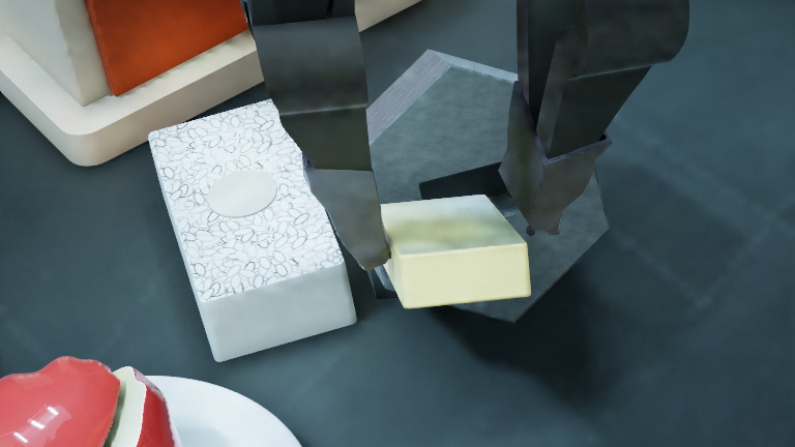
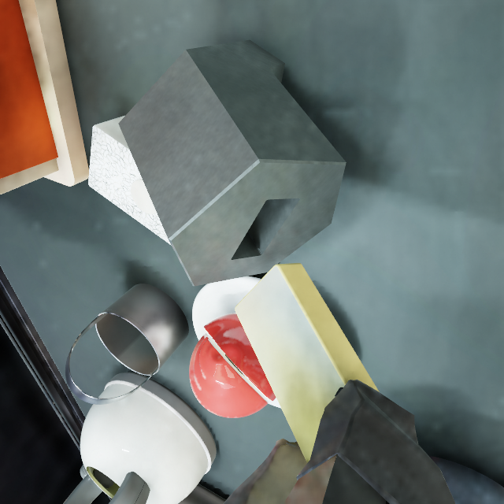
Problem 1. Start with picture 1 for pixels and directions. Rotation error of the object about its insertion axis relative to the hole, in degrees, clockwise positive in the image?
+9
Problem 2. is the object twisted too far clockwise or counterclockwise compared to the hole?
clockwise
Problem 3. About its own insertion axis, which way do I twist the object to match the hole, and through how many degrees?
Counterclockwise, through 9 degrees.
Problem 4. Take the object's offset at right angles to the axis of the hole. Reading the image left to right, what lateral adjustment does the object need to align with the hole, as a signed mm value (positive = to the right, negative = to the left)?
+12.9 mm
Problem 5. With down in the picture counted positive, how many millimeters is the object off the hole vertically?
4.8 mm
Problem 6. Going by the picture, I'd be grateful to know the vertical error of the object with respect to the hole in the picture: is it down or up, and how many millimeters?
Down, 4.8 mm
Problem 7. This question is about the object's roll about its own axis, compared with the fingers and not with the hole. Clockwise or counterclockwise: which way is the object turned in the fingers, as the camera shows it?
clockwise
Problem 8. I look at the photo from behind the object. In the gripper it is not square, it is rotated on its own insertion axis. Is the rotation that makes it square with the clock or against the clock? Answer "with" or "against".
against
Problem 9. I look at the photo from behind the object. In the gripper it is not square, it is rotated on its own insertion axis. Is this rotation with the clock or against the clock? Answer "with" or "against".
with
